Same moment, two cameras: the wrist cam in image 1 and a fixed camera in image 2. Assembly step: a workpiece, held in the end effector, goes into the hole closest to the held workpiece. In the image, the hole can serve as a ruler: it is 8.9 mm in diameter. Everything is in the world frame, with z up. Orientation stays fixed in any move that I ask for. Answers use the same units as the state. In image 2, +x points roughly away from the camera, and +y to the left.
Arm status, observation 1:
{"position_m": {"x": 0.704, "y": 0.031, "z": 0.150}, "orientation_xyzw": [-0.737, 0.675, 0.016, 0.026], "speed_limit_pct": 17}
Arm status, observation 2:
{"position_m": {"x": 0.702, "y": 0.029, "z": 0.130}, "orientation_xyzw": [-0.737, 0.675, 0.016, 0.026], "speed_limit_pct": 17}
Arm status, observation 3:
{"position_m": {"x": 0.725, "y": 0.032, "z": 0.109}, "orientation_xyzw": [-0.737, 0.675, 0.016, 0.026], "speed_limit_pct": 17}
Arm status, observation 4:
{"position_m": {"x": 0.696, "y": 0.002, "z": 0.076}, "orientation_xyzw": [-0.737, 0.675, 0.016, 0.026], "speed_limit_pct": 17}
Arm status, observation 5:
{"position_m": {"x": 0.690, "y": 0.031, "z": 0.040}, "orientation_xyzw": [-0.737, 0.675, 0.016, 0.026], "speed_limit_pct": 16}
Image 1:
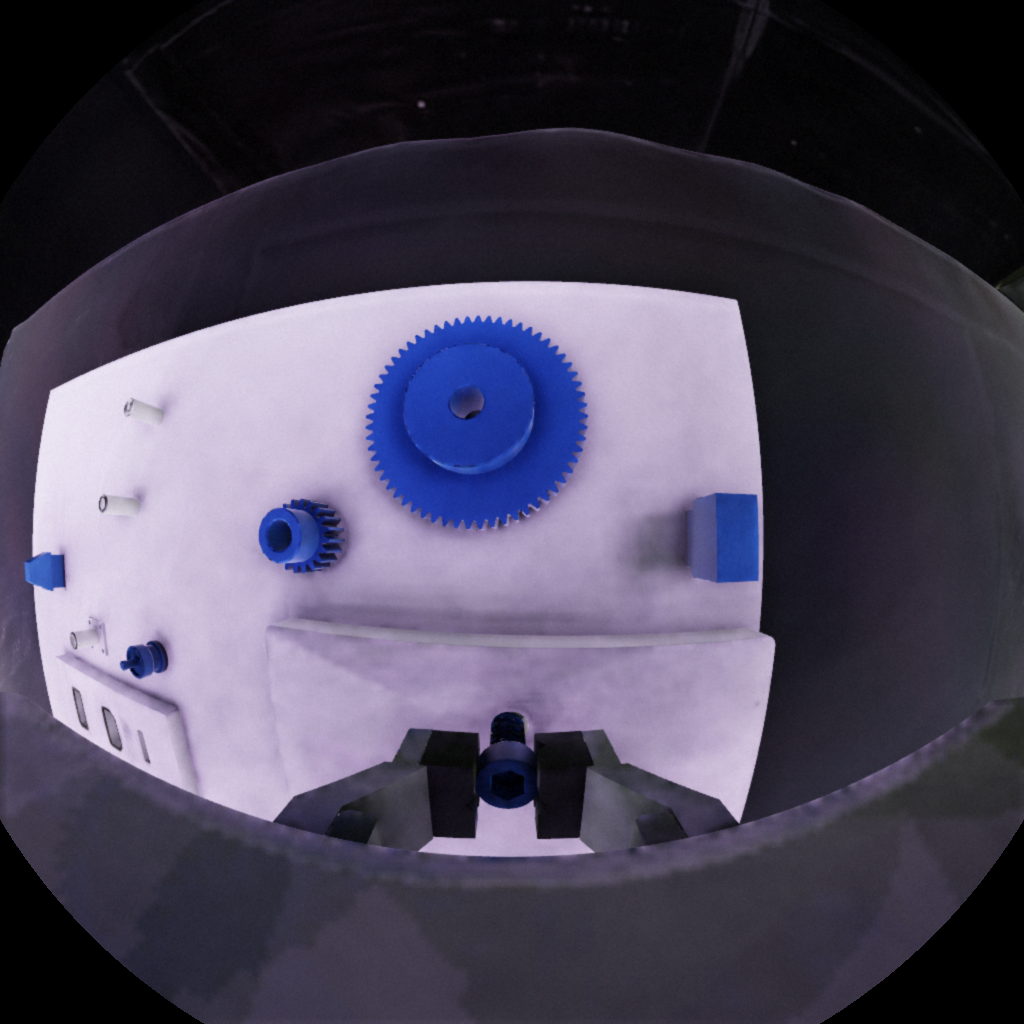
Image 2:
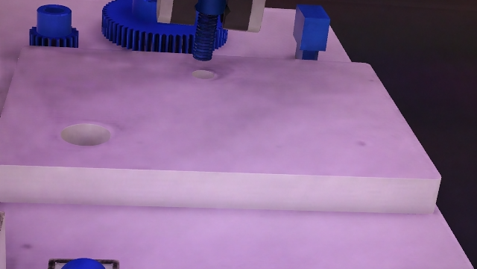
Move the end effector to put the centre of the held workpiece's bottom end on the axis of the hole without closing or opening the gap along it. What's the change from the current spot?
{"x": -0.003, "y": -0.001, "z": 0.000}
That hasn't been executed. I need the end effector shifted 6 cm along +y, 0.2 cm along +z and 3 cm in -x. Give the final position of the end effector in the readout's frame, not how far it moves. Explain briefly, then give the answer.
Now at {"x": 0.690, "y": 0.031, "z": 0.040}
Move by {"x": -0.030, "y": 0.060, "z": 0.002}
x: 0.690 - 0.030 = 0.660
y: 0.031 + 0.060 = 0.091
z: 0.040 + 0.002 = 0.042
Answer: {"x": 0.660, "y": 0.091, "z": 0.042}
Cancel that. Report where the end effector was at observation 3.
{"x": 0.725, "y": 0.032, "z": 0.109}
